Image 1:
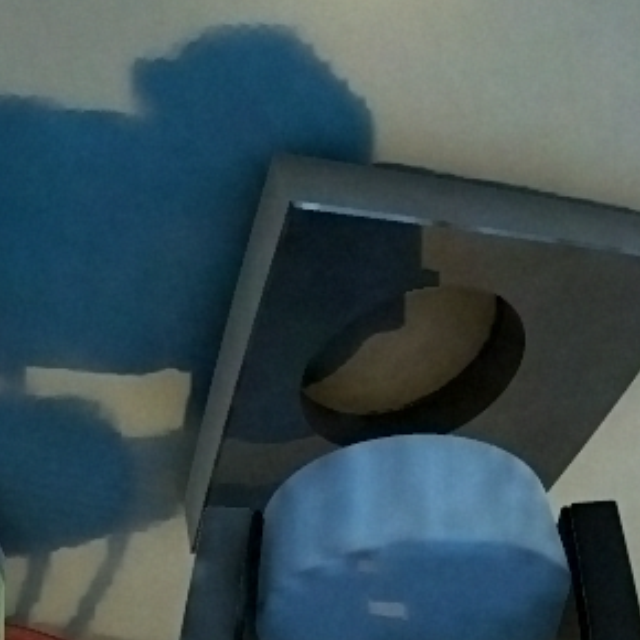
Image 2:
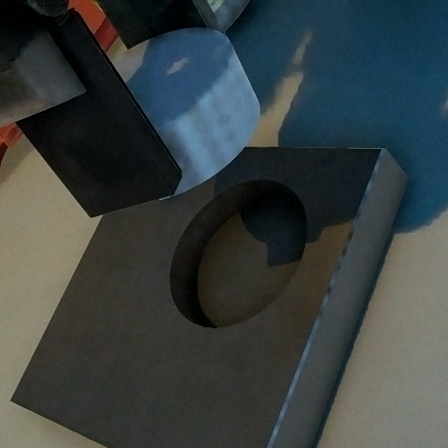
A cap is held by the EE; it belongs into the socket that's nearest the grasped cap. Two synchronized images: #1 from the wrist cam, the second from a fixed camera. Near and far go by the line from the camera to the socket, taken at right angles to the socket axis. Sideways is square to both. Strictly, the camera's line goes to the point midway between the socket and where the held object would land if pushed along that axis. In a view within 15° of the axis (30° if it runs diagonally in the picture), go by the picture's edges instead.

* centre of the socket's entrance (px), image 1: (416, 377)
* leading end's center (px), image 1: (406, 535)
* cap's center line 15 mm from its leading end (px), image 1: (418, 629)
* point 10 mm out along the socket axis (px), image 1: (436, 421)
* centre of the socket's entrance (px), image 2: (234, 250)
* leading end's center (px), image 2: (177, 138)
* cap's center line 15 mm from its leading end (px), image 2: (146, 85)
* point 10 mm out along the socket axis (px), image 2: (210, 231)
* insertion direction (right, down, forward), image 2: [0.57, 0.47, 0.67]
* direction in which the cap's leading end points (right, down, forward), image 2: [0.40, 0.67, 0.63]
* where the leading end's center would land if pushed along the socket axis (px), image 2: (252, 206)
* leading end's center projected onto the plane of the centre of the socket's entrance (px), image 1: (349, 376)
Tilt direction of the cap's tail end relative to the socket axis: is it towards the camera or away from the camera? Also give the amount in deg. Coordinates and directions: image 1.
towards, 12°
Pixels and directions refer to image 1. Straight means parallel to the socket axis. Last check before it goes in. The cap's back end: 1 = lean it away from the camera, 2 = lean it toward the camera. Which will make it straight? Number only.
1
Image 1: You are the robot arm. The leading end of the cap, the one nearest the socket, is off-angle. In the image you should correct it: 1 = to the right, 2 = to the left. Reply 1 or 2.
2
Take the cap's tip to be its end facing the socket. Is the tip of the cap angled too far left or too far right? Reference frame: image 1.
Too far right
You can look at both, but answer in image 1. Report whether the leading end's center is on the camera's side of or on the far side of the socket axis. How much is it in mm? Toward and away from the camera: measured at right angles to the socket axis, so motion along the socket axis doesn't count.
camera's side, 6.7 mm
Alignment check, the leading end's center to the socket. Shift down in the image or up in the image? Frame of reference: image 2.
down
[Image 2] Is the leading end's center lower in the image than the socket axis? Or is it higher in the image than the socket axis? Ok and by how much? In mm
higher, 11.2 mm
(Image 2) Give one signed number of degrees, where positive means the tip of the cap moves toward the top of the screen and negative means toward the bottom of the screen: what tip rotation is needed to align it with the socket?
15
